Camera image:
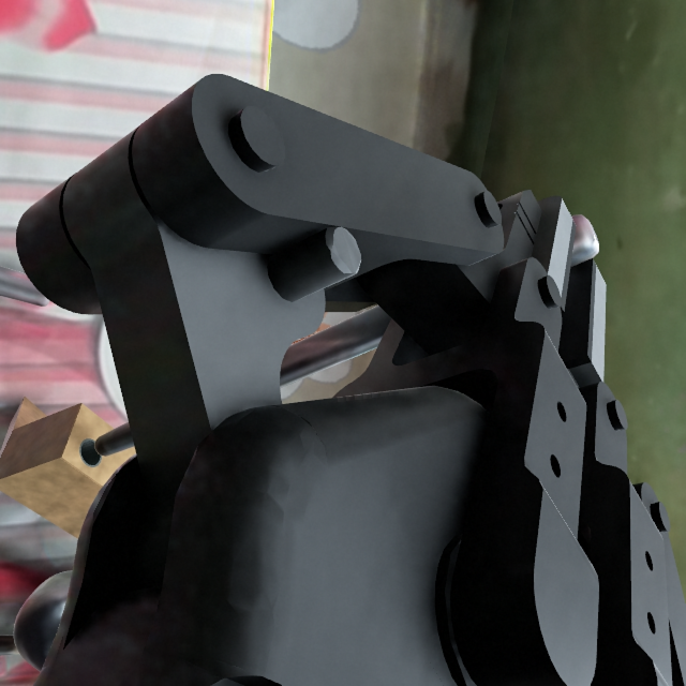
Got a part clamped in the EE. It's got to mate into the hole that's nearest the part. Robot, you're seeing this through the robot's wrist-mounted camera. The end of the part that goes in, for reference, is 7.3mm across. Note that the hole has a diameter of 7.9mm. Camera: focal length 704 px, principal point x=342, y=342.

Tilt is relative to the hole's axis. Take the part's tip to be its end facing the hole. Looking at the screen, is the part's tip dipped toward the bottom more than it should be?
Yes

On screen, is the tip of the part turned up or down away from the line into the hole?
down

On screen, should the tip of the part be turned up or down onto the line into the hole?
up

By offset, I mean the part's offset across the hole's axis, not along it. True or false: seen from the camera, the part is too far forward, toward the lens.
True

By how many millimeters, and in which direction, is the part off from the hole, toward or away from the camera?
0.9 mm toward the camera

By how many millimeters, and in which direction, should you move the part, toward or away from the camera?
0.9 mm away from the camera

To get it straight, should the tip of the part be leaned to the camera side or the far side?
Lean it 6.3° to the camera side.

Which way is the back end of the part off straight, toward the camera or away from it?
Toward the camera, by 6.3°.
